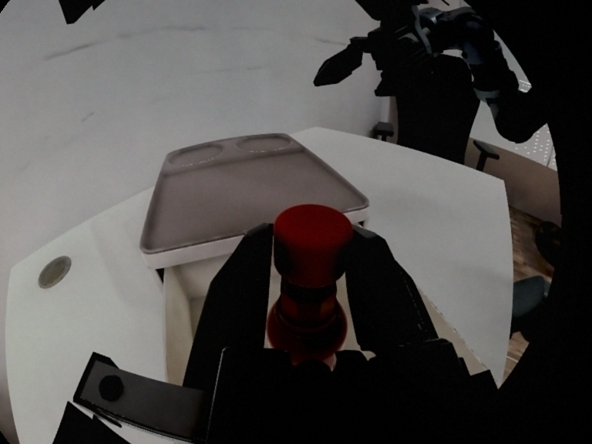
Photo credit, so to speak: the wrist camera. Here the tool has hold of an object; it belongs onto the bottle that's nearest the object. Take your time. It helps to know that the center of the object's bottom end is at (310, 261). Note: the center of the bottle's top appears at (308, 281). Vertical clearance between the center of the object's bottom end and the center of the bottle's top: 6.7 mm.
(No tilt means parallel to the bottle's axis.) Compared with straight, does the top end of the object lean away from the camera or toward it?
away
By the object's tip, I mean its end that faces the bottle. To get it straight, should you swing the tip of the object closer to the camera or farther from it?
farther
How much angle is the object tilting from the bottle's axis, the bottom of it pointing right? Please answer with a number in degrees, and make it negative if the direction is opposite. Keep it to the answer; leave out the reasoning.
-3
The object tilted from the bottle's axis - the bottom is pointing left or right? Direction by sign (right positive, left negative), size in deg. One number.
-3
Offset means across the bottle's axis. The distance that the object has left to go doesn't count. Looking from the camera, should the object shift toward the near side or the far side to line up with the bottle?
Near side
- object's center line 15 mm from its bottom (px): (313, 232)
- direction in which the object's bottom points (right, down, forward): [-0.04, 0.84, 0.54]
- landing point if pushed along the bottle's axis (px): (309, 272)
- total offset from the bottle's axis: 5.4 mm
